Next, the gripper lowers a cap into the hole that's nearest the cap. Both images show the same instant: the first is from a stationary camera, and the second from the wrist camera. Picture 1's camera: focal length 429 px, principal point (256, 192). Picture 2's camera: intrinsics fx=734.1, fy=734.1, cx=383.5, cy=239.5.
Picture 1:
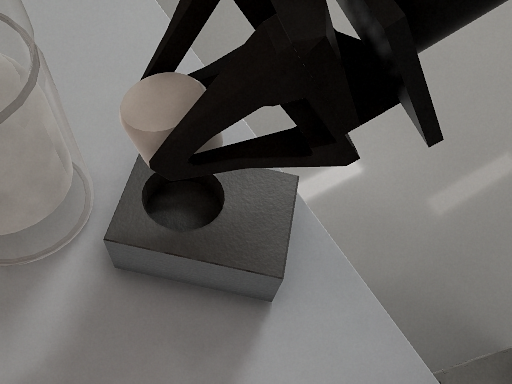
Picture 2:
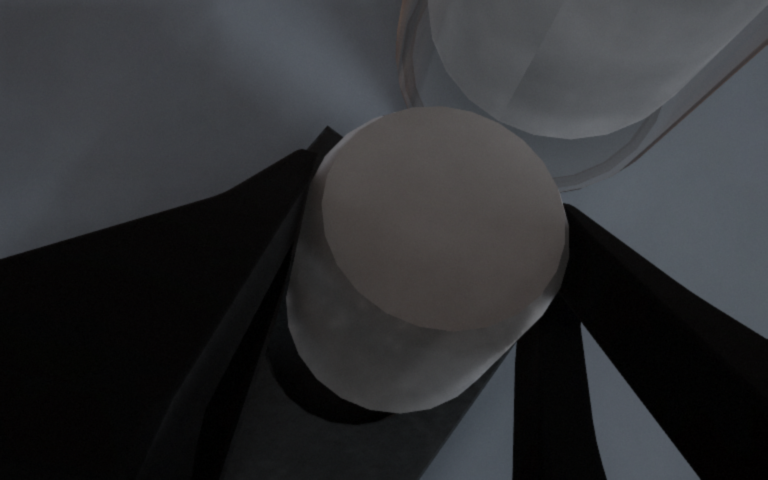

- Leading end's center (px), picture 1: (182, 144)
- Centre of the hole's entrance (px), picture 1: (183, 195)
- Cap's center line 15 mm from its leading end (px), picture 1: (172, 123)
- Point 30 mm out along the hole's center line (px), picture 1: (182, 163)
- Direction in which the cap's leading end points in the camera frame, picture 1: [0.13, 0.52, 0.85]
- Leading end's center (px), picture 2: (398, 299)
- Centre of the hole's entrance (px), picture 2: (360, 321)
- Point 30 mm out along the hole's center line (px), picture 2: (369, 297)
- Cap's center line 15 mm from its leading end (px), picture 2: (420, 259)
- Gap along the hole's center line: 38.5 mm
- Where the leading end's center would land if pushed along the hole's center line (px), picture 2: (380, 330)
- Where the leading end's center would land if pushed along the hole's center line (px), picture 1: (183, 188)
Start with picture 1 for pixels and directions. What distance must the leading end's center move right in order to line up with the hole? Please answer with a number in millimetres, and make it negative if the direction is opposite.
-0.3
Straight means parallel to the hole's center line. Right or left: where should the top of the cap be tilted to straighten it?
right
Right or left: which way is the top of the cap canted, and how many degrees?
Left, 15 degrees
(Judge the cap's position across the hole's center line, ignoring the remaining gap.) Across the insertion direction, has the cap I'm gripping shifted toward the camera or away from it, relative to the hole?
It has shifted away from the camera.
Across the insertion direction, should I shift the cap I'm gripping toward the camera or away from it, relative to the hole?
I should shift it toward the camera.
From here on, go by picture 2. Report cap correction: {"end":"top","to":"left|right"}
{"end":"top","to":"left"}
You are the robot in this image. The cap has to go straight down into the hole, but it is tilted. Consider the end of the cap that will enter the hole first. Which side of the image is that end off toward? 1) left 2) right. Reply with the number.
1
